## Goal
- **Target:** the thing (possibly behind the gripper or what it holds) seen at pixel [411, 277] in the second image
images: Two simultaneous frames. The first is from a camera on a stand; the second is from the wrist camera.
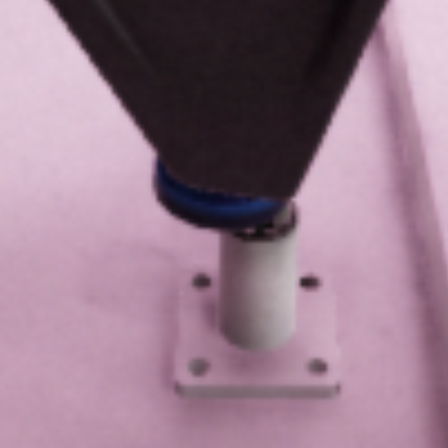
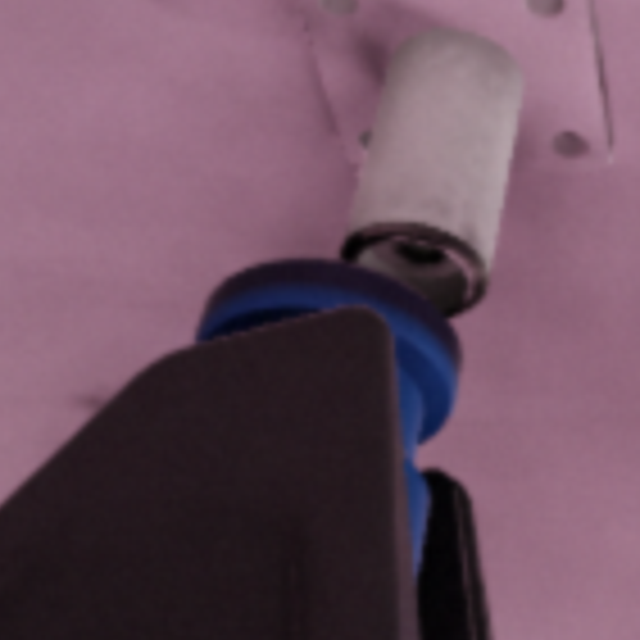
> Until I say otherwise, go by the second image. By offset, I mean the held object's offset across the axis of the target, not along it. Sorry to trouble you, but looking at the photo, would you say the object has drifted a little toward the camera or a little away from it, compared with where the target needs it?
away
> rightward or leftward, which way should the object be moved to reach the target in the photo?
rightward
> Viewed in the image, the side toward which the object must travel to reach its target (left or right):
Right
